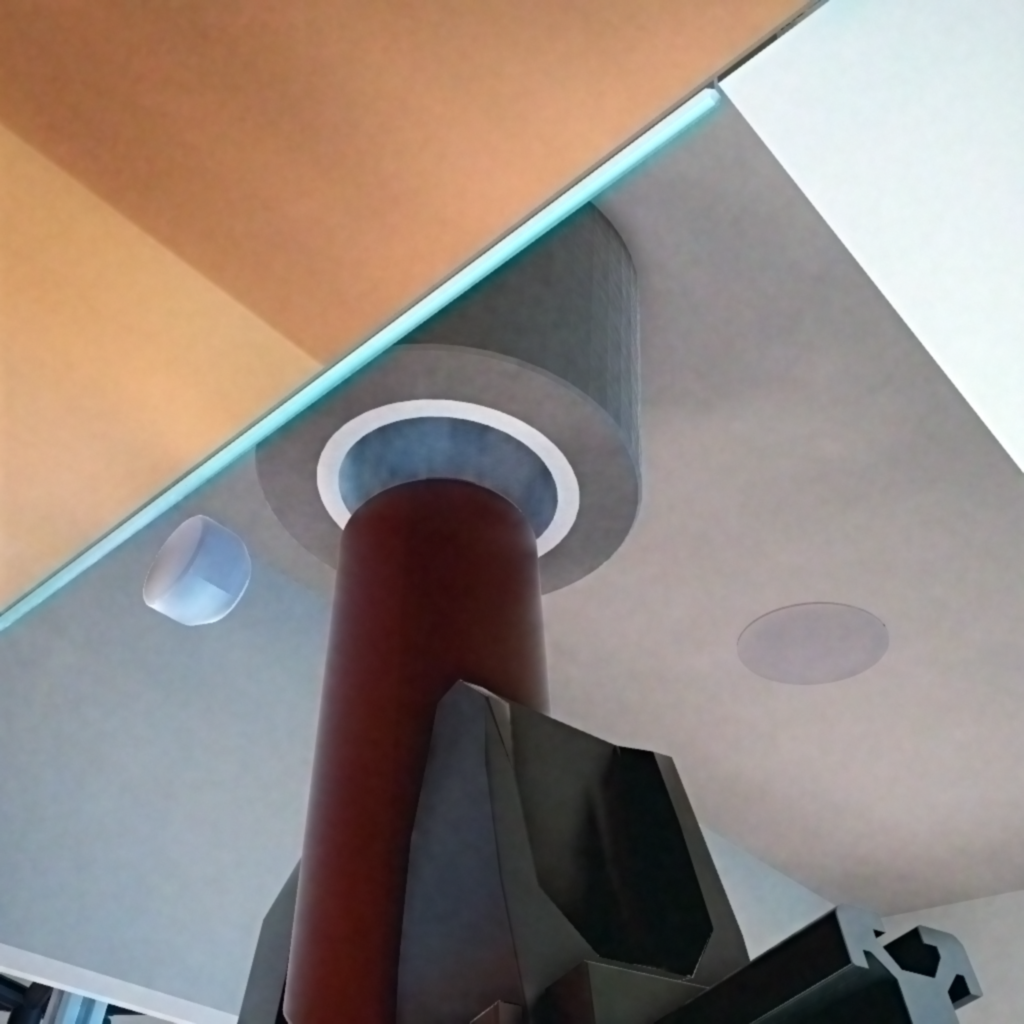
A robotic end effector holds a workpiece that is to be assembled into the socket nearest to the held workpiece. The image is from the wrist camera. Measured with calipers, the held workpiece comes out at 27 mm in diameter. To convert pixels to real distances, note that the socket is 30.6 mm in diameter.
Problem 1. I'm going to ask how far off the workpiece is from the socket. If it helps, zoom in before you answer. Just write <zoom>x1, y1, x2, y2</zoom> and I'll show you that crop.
<zoom>280, 370, 720, 810</zoom>
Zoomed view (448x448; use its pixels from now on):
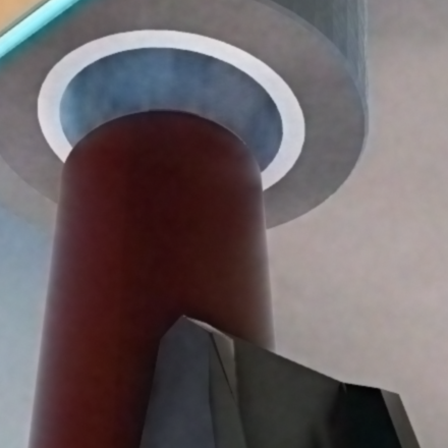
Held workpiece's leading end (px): (161, 184)
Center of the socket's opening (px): (171, 127)
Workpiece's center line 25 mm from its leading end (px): (159, 329)
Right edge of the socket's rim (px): (281, 143)
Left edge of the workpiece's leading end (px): (61, 175)
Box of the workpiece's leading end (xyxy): [60, 106, 261, 252]
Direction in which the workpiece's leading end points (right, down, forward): [-0.04, -0.65, 0.76]
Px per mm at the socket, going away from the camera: 4.8
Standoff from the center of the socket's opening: 7 mm
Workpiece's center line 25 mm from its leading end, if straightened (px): (137, 348)
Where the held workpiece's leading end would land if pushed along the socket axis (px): (167, 144)
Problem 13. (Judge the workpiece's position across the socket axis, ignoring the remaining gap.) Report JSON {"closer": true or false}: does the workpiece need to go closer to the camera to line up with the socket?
{"closer": true}
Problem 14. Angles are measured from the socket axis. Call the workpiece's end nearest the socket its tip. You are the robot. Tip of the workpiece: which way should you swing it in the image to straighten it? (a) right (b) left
a
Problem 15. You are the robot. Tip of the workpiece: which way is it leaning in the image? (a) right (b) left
b
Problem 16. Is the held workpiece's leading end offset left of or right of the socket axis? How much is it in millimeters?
0 mm
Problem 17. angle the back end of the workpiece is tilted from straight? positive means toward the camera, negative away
+9.8°
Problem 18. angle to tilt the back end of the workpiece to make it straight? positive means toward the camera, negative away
-9.8°
